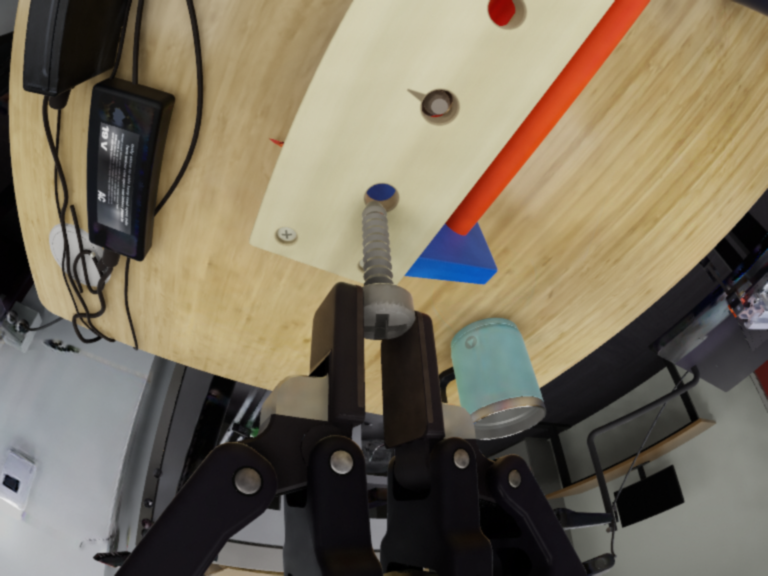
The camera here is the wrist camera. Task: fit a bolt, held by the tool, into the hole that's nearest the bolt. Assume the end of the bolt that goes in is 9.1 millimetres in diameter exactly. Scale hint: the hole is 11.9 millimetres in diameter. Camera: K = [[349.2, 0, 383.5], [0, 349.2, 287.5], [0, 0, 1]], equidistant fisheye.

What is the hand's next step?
Swing the bolt's tail end 9.6 deg closer to the camera, pivoting on its leading end. Shift the bolt 0.31 cm right and 0.15 cm closer to the camera. Then slide it straight in.

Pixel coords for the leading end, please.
x=373, y=206

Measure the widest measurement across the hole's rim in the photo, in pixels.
33 px

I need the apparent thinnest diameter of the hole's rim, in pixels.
28 px

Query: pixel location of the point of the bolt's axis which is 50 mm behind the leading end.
x=381, y=327

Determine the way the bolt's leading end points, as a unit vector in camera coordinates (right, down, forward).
[-0.06, -0.82, 0.57]

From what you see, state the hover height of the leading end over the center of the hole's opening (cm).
0.28 cm

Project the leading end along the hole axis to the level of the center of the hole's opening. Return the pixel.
x=373, y=202

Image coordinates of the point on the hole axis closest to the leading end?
x=382, y=202
